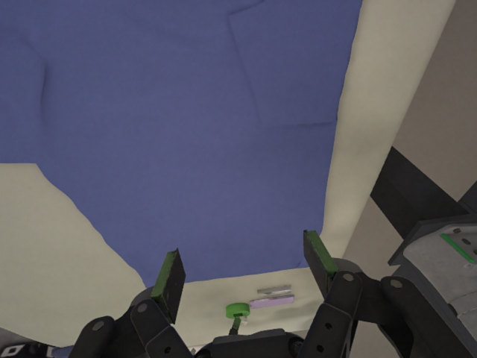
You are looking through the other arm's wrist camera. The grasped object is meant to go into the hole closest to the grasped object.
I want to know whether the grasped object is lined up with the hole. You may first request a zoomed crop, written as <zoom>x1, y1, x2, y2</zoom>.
<zoom>210, 258, 310, 358</zoom>
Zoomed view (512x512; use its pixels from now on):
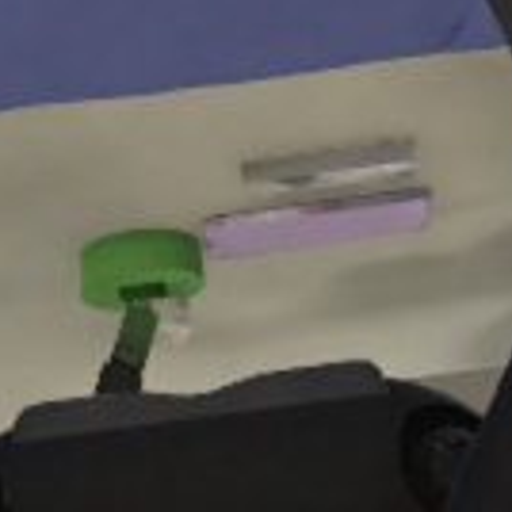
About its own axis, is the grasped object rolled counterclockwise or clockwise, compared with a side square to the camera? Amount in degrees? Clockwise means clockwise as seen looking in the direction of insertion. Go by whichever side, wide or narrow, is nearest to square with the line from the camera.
Unclear from this view: somewhere between 54° clockwise and 13° clockwise. I'd look again from closer, or from another side.
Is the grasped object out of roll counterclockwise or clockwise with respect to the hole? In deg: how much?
Hard to tell from this view: probably between 39° clockwise and 3° counterclockwise. A closer look or another angle would help.
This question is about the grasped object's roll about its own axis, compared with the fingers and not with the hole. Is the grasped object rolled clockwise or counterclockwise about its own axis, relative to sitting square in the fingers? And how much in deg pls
Can't tell exactly from this view: somewhere between 20° clockwise and 22° counterclockwise. I'd look again from closer, or from another side.
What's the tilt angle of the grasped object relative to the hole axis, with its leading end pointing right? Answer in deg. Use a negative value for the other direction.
-1
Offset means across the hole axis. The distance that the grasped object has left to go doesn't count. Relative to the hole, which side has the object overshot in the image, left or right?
Right
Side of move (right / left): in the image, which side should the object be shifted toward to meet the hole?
Left
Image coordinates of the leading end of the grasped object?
(162, 305)
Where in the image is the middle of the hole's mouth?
(143, 291)
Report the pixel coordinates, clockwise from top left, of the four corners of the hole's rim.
(117, 286), (165, 280), (167, 296), (121, 302)
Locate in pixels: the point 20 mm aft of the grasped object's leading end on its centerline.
(166, 338)
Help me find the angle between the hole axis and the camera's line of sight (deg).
74°
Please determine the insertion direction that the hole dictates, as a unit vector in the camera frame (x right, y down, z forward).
[-0.09, -0.66, 0.75]
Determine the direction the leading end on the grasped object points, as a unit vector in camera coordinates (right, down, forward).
[-0.11, -0.66, 0.74]
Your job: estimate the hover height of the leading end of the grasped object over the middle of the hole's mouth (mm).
8.0 mm
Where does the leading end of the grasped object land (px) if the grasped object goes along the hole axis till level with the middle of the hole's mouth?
(161, 292)
